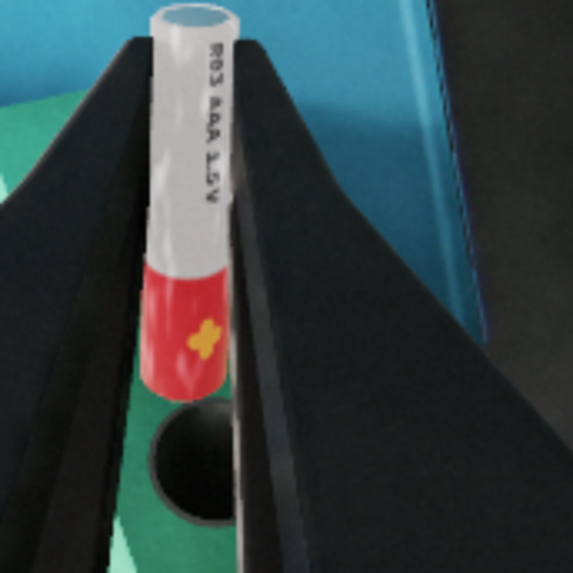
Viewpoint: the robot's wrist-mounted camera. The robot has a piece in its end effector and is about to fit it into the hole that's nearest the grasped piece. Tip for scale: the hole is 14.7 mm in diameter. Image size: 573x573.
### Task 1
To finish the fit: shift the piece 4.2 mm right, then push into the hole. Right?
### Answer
Not yet. Tilt the piece's back end 10 degrees towards the camera, pivoting on its leading end. Then make that move, and guide it straight in.
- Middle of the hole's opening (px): (215, 457)
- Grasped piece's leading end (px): (183, 381)
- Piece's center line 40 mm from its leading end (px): (194, 48)
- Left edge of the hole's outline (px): (154, 455)
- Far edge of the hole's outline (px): (216, 402)
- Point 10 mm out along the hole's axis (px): (218, 388)
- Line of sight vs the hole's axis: 41 degrees
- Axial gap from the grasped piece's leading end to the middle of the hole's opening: 10.6 mm
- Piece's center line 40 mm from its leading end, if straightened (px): (194, 75)
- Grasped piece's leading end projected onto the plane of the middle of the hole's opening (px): (181, 454)
